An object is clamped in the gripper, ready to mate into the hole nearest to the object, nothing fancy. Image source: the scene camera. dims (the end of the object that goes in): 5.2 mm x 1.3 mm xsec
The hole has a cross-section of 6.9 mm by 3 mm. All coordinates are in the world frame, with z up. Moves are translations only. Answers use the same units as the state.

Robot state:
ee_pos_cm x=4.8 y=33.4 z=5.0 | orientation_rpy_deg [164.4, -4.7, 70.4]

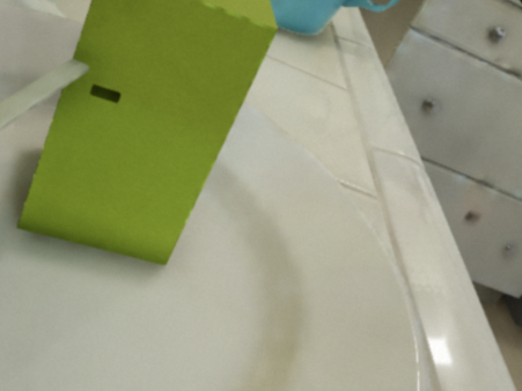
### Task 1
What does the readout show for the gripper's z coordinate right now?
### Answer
5.0 cm
